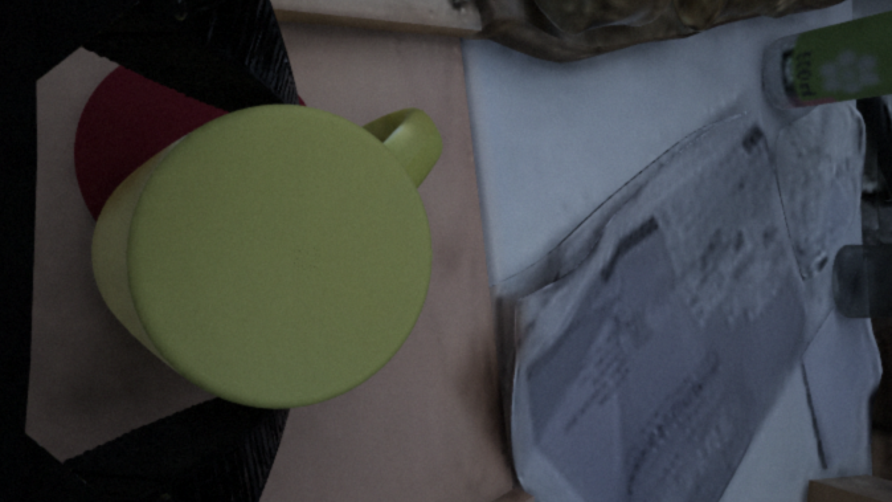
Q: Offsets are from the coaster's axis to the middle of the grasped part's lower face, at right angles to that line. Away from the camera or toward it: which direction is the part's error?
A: Toward the camera.

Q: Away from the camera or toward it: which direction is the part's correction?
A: Away from the camera.

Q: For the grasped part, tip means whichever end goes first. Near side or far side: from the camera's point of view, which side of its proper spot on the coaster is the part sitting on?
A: Near side

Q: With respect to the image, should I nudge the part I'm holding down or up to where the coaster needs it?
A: up

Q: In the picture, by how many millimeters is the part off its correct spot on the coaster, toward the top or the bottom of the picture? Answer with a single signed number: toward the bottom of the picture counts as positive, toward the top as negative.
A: +33 mm

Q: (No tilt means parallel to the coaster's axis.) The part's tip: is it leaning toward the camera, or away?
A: away
